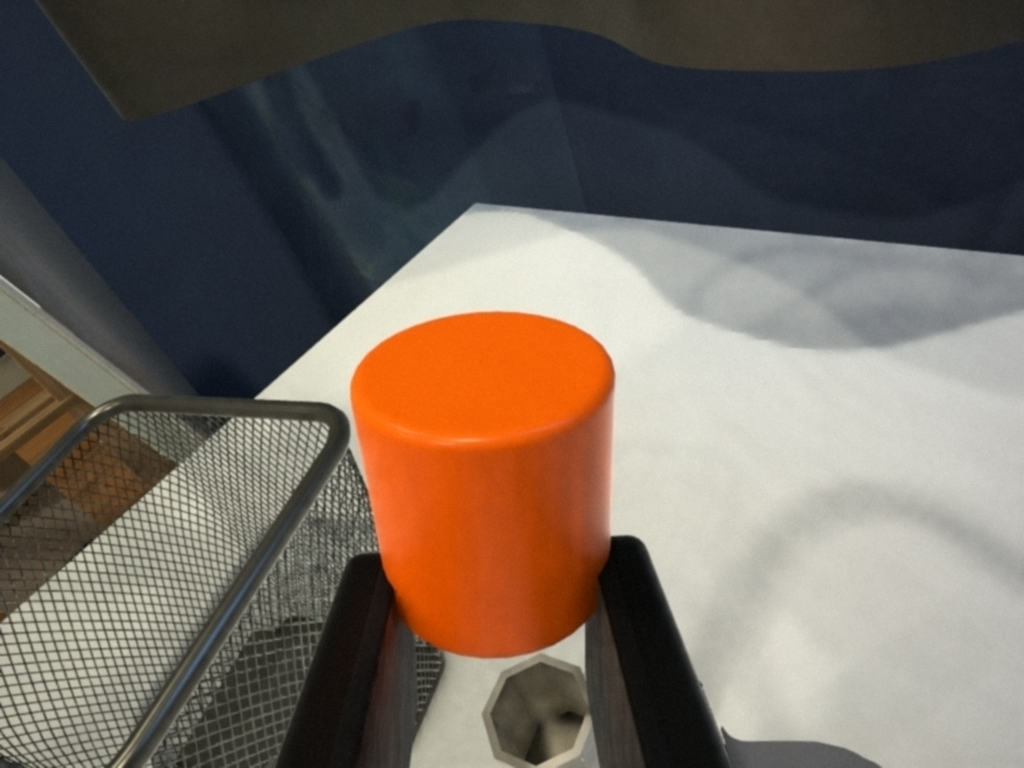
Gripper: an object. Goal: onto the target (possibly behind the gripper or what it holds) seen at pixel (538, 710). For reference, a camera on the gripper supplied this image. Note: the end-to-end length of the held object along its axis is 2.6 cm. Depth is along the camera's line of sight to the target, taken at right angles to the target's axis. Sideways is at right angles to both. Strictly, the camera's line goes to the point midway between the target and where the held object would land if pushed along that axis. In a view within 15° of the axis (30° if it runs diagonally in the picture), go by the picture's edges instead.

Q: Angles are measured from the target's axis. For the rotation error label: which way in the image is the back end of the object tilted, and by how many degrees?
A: Right, 18°

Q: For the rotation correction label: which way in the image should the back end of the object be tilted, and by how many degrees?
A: Left, 18°

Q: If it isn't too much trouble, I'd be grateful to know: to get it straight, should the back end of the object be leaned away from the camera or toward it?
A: Toward

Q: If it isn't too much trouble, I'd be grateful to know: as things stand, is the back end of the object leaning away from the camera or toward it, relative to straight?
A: Away

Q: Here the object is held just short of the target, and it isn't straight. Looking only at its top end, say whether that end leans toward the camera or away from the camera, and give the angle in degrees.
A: Away from the camera, 3°

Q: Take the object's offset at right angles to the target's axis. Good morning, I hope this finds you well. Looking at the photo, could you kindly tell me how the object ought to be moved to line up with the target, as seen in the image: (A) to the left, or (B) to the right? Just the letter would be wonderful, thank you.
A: A

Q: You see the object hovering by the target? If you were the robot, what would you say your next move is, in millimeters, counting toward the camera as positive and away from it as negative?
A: -8 mm

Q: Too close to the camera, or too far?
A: Too close.

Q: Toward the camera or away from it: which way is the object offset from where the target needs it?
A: Toward
